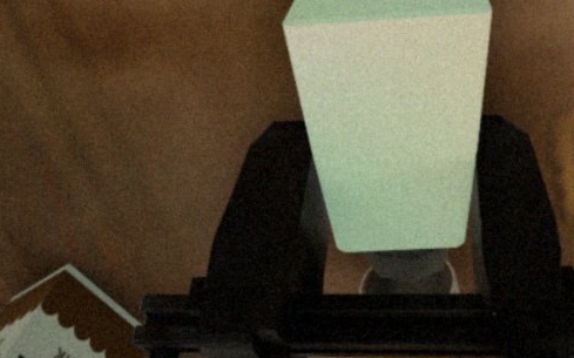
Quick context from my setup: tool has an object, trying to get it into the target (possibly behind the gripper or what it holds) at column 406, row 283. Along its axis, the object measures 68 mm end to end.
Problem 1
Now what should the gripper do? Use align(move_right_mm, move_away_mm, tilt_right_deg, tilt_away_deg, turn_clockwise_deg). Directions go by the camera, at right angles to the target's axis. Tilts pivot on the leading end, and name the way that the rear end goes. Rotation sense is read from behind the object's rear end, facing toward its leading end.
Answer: align(-2.4, 3.8, -10, -2, 0)

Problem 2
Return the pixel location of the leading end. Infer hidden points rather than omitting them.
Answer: (406, 251)

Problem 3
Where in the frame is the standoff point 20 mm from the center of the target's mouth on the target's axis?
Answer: (391, 232)

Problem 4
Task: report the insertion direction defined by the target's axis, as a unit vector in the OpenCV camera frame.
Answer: [0.24, 0.76, 0.60]

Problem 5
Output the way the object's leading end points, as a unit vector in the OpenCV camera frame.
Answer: [0.07, 0.82, 0.56]

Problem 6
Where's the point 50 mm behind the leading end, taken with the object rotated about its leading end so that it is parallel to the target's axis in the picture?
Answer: (358, 83)

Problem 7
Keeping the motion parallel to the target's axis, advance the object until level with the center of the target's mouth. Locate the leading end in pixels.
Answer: (418, 291)

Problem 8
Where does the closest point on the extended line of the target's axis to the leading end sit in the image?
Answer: (394, 244)
